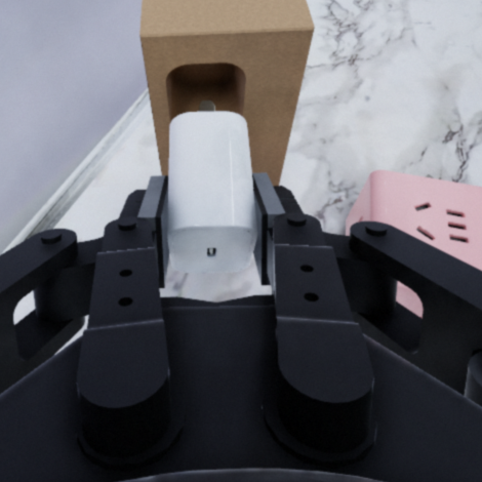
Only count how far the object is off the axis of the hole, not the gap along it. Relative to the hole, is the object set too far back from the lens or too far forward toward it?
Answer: Too far forward toward the lens, 3 mm.
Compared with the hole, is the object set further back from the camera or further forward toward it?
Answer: Further forward
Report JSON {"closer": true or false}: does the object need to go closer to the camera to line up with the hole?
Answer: {"closer": false}
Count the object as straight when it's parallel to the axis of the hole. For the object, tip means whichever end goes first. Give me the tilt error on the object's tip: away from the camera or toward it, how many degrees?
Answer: Toward the camera, 3°
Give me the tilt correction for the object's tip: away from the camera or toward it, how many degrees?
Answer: Away from the camera, 3°
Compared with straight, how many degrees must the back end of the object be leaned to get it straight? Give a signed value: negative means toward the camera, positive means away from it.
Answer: -3°
